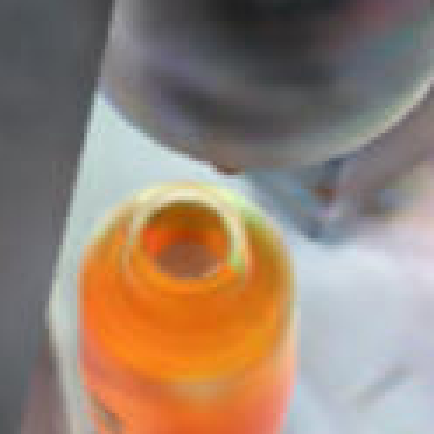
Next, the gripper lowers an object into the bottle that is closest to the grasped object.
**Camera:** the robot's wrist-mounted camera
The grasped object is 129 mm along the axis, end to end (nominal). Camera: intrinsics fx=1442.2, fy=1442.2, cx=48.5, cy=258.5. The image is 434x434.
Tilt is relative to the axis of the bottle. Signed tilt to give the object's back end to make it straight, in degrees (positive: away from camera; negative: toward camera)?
+15°
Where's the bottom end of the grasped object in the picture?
[230, 155]
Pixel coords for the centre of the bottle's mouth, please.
[187, 238]
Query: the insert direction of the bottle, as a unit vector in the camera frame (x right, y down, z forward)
[0.09, 0.38, 0.92]
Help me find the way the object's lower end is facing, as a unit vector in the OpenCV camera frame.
[0.11, 0.13, 0.99]
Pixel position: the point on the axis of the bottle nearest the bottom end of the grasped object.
[187, 152]
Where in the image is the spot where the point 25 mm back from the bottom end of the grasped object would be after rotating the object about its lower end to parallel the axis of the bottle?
[235, 73]
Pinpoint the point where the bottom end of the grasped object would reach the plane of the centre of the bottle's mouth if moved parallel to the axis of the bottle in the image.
[225, 241]
